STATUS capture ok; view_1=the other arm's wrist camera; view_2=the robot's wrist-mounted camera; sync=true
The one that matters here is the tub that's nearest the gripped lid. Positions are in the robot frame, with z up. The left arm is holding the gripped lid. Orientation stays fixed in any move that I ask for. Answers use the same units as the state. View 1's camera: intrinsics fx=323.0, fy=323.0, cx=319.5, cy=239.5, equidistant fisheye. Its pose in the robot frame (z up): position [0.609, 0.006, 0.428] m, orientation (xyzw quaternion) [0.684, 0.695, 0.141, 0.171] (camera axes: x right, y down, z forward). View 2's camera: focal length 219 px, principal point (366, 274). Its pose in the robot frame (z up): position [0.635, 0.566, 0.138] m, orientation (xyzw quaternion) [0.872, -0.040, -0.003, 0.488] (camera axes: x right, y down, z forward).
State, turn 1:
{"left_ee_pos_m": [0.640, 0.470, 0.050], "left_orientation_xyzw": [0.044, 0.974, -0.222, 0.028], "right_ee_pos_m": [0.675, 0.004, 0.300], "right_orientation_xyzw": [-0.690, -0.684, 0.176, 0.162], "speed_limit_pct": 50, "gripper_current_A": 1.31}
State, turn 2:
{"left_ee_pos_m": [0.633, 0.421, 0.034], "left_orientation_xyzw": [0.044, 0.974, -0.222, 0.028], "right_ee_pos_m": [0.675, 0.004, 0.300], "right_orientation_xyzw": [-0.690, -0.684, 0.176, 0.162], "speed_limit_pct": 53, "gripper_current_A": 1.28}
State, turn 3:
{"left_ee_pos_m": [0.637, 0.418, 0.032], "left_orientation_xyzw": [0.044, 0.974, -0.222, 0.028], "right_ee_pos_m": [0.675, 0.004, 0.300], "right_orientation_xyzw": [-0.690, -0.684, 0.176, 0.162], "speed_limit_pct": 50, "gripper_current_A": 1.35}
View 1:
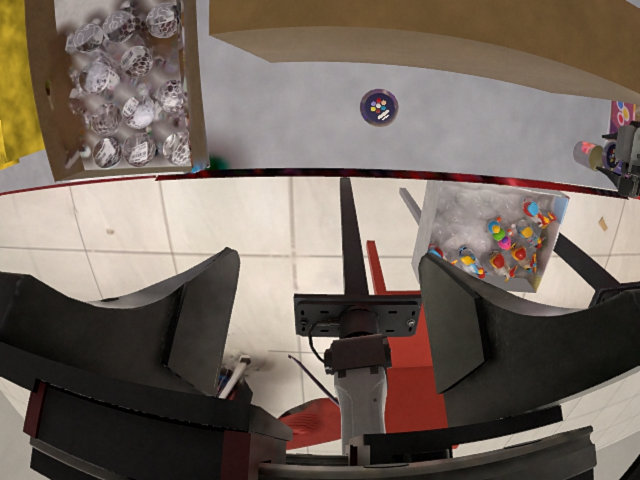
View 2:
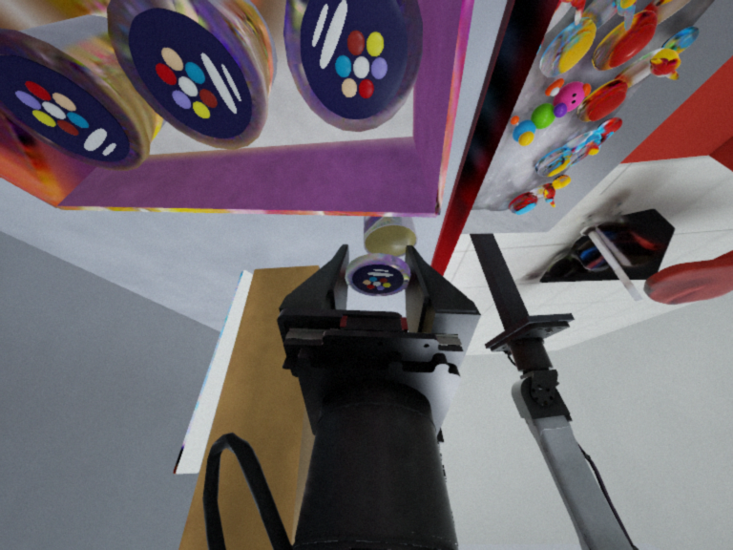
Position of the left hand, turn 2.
[0.633, 0.421, 0.034]
